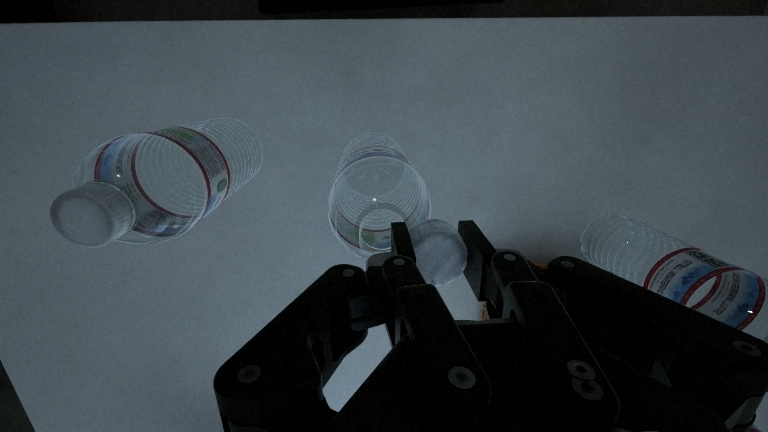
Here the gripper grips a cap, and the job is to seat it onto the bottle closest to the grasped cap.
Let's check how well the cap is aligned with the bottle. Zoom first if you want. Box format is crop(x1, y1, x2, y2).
crop(290, 130, 520, 360)
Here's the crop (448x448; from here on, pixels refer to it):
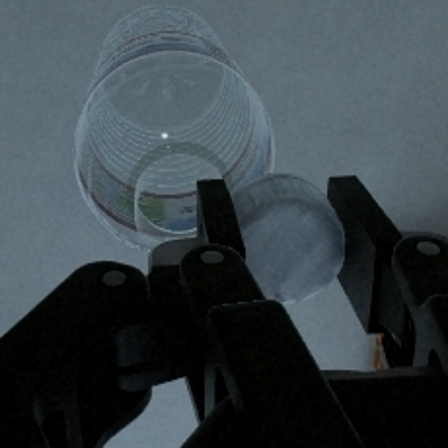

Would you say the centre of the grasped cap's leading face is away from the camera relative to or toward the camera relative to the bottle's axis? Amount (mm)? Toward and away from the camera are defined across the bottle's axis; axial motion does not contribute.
away, 7.5 mm

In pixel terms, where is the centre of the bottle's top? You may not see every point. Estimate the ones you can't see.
(180, 195)

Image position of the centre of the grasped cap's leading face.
(276, 225)

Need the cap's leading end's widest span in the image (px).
114 px

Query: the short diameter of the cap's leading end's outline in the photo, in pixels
102 px

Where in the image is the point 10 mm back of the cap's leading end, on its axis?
(284, 244)

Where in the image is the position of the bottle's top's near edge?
(164, 145)

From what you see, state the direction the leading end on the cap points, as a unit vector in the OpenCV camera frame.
[-0.05, -0.35, 0.93]

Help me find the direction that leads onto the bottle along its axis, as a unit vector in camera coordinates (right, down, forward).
[-0.06, -0.34, 0.94]

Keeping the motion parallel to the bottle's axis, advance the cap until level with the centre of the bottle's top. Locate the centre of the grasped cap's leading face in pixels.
(264, 197)

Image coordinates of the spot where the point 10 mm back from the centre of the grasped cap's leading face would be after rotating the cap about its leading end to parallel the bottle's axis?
(284, 243)
